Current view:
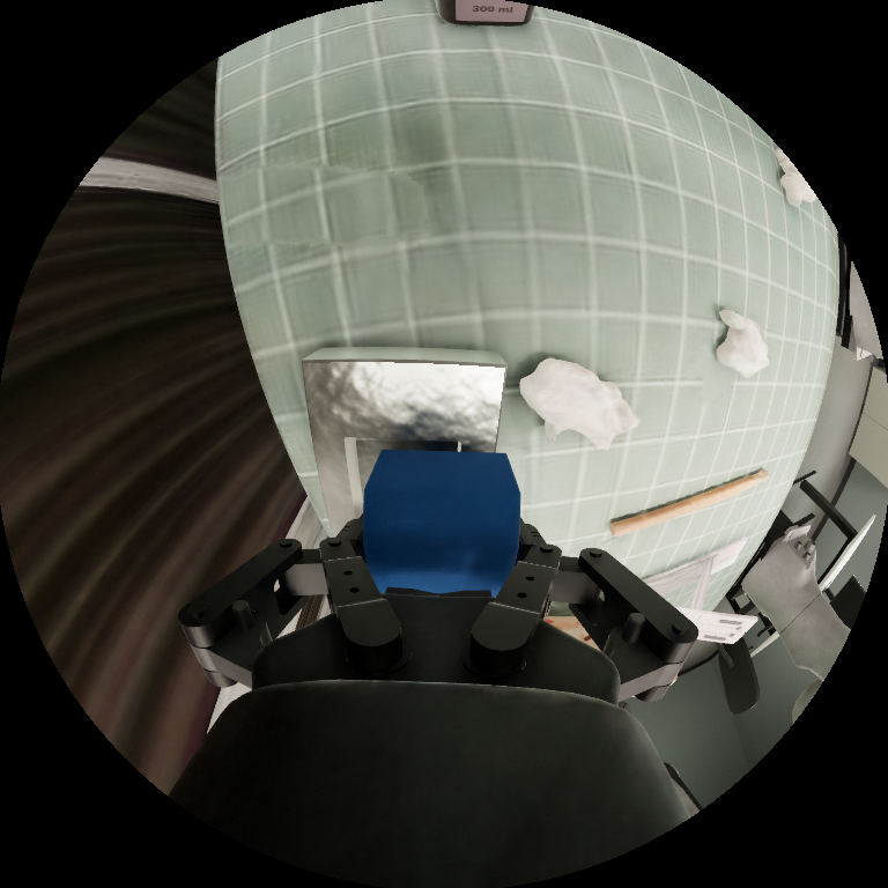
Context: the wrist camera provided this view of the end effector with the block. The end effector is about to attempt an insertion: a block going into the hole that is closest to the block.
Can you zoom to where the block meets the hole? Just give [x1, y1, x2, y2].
[220, 320, 580, 680]
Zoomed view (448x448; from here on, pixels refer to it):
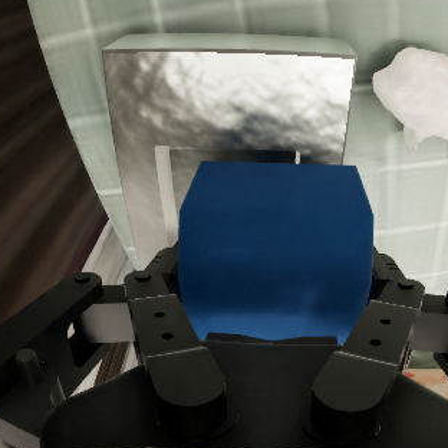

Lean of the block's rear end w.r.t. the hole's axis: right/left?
left

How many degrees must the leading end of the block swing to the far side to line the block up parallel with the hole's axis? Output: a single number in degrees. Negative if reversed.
-4

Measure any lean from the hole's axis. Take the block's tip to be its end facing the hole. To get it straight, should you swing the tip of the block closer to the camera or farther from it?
closer

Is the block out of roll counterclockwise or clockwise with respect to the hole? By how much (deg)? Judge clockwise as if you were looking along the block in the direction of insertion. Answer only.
1 deg counterclockwise

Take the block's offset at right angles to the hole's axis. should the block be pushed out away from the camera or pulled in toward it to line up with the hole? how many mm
pushed out away from the camera, 6.6 mm

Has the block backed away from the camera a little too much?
No

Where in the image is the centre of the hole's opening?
(227, 208)

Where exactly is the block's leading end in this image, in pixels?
(276, 228)

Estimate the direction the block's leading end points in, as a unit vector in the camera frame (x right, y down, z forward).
[0.02, -0.42, 0.91]

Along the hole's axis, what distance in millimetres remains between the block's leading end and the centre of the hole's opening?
19.4 mm

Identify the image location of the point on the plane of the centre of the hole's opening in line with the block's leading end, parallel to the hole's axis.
(276, 202)

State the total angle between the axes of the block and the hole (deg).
4
